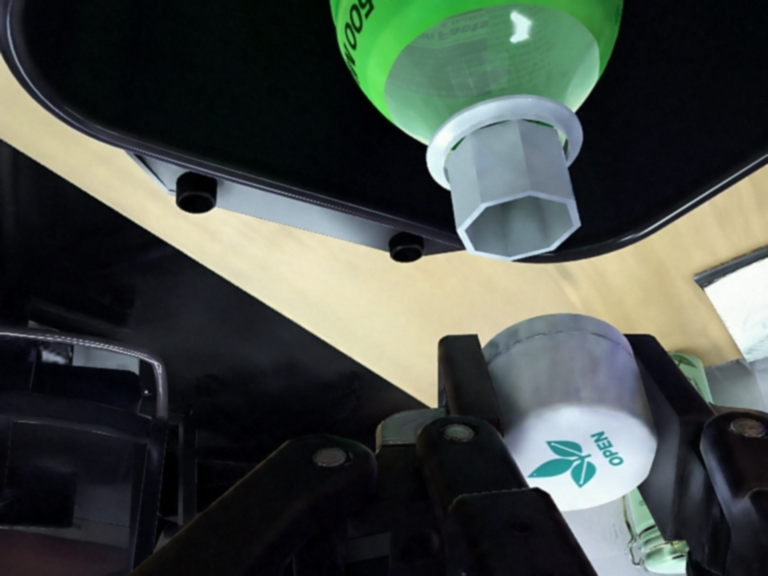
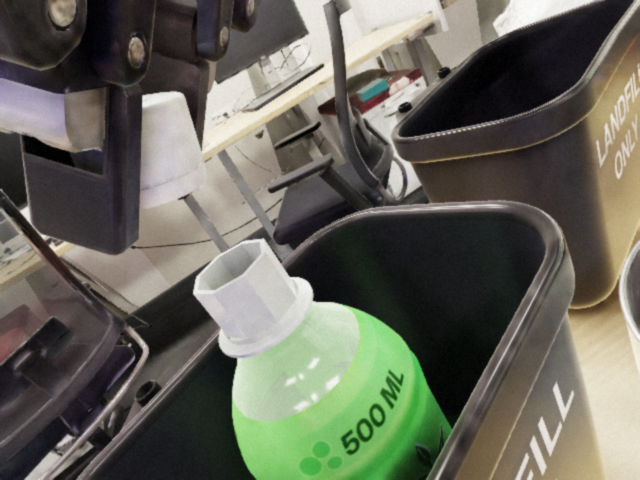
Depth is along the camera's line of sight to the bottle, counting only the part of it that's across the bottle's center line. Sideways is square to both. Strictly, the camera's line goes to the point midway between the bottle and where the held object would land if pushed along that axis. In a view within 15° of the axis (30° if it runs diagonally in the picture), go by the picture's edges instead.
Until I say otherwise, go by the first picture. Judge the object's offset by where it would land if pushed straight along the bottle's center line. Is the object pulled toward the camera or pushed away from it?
pushed
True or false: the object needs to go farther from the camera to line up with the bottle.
False
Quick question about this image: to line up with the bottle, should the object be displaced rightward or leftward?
It should be displaced leftward.
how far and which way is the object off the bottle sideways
0.9 mm right
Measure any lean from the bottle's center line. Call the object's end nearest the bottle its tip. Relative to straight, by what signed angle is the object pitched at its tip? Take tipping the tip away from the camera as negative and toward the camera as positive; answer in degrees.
-19.1°
